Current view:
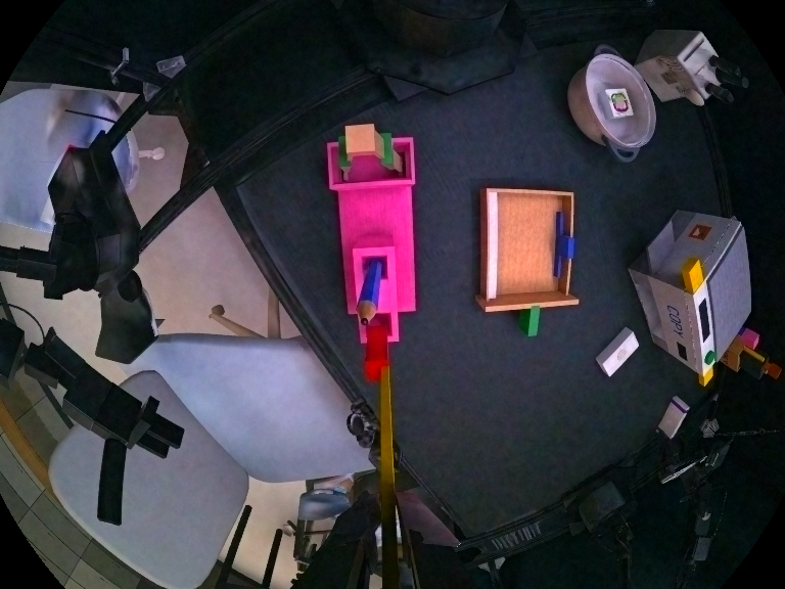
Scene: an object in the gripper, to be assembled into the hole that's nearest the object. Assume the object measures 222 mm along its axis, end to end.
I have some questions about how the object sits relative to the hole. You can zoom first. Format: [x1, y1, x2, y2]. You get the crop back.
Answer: [310, 280, 420, 390]
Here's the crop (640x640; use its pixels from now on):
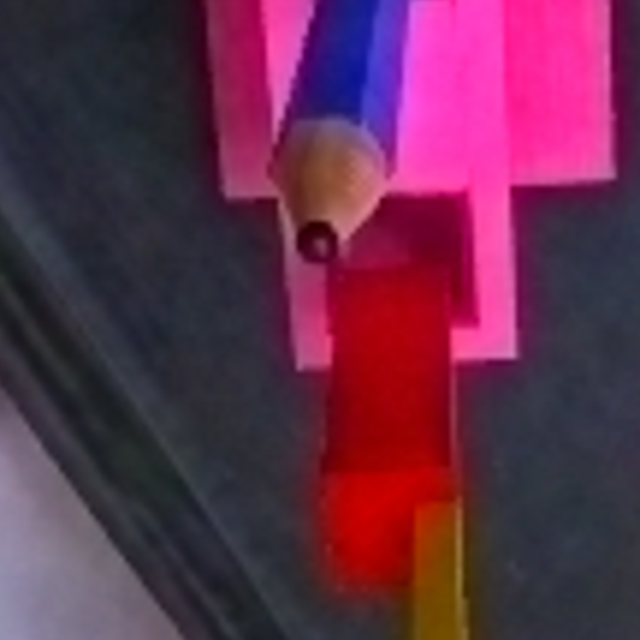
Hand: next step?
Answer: Shift the object 3 mm closer to the camera. Then push it straight in.
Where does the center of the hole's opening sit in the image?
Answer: [398, 261]
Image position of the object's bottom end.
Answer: [397, 315]
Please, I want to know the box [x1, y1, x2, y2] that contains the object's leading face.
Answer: [340, 262, 453, 365]
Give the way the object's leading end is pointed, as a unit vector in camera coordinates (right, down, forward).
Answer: [-0.03, -0.28, 0.96]
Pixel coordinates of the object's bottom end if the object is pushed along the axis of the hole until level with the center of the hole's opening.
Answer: [399, 281]
